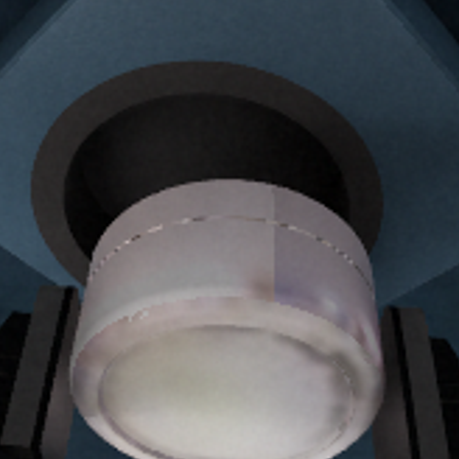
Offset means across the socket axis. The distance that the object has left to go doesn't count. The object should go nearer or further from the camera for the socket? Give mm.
Nearer, 5.6 mm.

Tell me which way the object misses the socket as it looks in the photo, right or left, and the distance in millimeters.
Right, 6.9 millimeters
